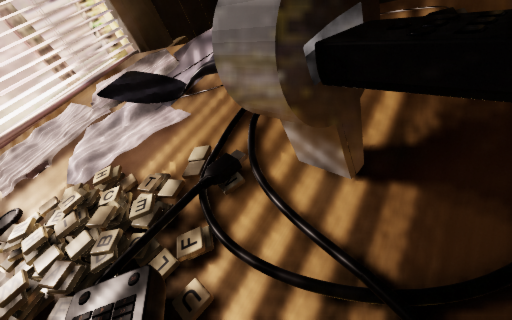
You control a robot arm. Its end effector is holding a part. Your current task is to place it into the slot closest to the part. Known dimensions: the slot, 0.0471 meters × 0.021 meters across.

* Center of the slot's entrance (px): (337, 42)
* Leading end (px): (343, 50)
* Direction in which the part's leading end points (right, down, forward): [-0.68, -0.26, 0.69]
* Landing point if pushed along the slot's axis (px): (326, 50)

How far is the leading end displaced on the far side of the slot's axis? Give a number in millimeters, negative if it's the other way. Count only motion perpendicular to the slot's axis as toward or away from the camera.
-7.9

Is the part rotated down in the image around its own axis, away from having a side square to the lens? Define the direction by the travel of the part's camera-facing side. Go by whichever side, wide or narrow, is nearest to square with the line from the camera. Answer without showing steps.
Yes

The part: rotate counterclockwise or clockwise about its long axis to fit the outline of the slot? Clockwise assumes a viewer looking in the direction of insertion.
Counterclockwise

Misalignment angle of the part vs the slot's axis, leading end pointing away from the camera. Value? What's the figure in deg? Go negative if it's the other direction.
-1.2

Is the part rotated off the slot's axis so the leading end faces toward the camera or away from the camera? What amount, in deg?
Toward, 1.2 degrees

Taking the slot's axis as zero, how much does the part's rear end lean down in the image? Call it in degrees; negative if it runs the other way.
-0.4
